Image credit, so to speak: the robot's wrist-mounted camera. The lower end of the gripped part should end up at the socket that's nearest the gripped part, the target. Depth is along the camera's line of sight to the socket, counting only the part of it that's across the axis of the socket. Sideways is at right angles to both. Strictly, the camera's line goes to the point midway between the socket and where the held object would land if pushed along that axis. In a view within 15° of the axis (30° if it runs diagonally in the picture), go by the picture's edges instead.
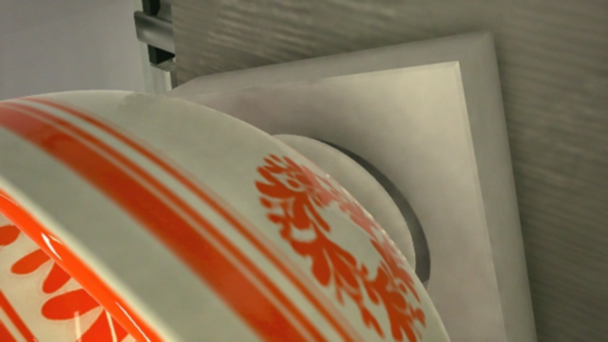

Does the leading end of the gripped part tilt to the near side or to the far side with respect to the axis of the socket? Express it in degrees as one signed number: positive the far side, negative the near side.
-6
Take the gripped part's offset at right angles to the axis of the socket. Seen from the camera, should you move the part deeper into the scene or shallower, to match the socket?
Deeper
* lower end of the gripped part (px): (322, 222)
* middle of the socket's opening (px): (327, 235)
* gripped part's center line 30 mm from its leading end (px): (238, 311)
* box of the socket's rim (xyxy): [242, 137, 430, 321]
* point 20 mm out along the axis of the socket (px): (280, 285)
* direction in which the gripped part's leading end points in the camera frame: [0.58, -0.53, 0.62]
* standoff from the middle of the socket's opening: 3.2 mm
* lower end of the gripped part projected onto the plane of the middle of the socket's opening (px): (329, 215)
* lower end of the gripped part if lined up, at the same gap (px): (320, 242)
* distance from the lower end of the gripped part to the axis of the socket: 6.7 mm
